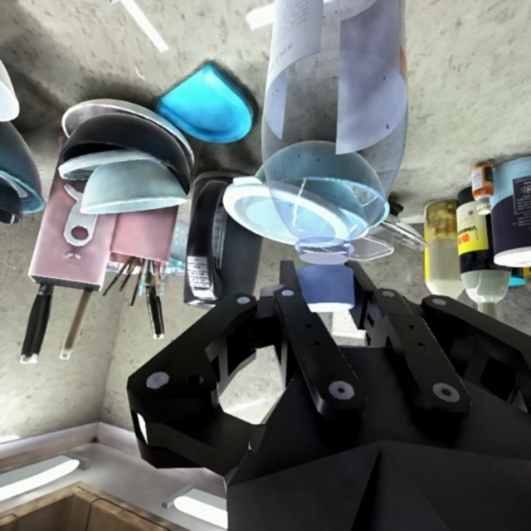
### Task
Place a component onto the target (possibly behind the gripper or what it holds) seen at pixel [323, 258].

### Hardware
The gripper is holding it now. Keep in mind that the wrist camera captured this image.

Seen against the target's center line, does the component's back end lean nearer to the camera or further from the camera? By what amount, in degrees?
2.9° nearer
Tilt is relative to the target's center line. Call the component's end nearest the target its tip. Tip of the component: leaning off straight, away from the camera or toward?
Away
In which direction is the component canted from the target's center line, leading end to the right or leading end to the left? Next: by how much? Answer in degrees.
6.0° left
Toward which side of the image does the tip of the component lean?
Left
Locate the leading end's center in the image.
(323, 272)
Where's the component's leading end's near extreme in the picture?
(323, 264)
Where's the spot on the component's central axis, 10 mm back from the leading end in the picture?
(324, 291)
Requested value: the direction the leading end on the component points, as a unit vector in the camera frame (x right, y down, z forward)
[0.00, -0.96, 0.29]
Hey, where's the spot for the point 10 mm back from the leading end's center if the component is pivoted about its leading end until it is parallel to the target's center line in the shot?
(321, 291)
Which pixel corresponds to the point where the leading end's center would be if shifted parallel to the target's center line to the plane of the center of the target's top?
(323, 260)
